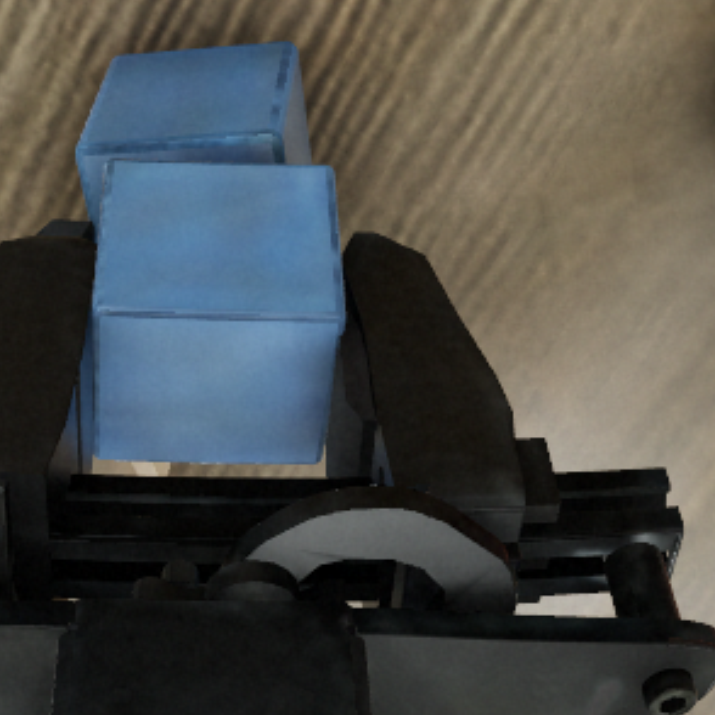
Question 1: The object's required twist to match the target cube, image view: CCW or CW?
CCW

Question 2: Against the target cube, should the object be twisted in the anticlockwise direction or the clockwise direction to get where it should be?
anticlockwise

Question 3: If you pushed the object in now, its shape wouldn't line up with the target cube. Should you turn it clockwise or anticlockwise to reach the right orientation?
Turn it anticlockwise.

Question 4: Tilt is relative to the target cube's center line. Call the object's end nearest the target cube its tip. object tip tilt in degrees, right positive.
-9

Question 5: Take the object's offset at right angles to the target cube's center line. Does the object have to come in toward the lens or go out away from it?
out

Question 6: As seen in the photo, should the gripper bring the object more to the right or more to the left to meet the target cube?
It should bring it more to the left.

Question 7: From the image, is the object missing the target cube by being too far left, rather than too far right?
No

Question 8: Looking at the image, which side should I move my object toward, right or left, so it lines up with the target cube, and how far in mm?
Left, 3 mm

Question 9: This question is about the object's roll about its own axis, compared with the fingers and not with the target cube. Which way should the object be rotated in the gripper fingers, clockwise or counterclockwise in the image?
Counterclockwise

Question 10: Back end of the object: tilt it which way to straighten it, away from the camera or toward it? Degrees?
Toward the camera, 10°
